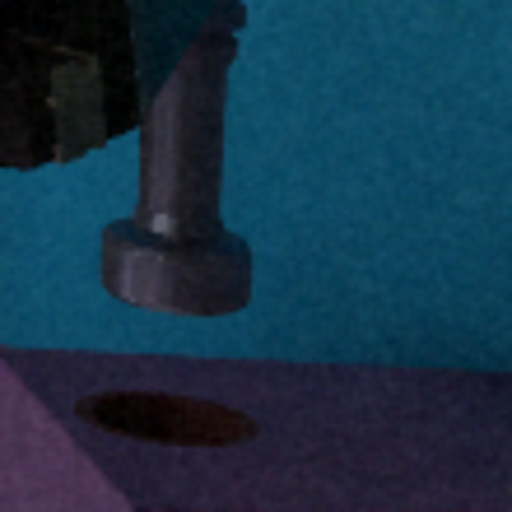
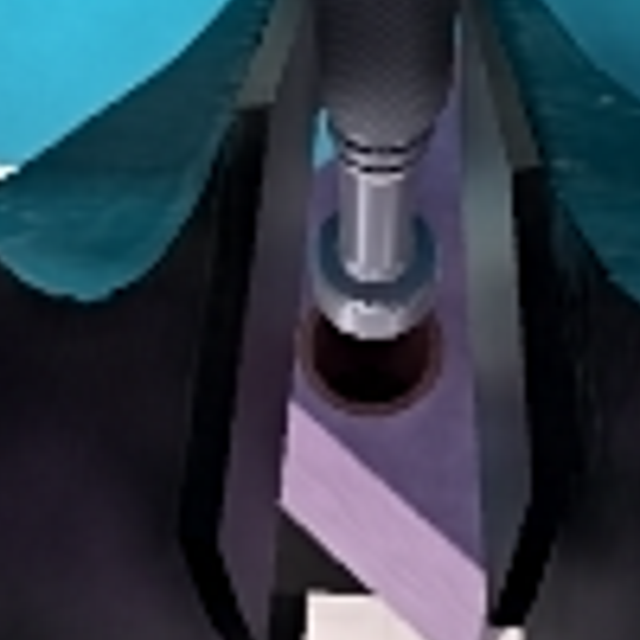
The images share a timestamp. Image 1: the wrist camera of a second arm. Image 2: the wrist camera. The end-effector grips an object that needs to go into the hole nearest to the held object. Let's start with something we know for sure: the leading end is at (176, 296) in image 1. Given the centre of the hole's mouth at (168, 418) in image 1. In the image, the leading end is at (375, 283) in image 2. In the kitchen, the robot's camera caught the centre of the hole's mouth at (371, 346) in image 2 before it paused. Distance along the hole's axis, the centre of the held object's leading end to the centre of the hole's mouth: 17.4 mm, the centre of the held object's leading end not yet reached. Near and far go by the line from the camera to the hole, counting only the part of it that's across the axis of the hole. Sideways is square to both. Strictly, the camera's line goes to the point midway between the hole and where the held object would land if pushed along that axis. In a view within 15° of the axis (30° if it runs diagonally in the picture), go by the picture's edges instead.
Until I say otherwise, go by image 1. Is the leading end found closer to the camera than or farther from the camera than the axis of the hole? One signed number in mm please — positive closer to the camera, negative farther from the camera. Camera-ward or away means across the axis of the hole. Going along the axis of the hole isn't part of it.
+0.2
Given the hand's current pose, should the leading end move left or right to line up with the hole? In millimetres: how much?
Right, 0.1 mm
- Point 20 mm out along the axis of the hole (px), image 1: (178, 277)
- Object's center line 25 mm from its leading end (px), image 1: (183, 110)
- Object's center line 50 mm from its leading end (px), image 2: (383, 52)
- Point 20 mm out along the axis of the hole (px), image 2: (375, 271)
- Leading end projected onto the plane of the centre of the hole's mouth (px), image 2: (371, 348)
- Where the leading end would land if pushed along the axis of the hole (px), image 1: (167, 419)
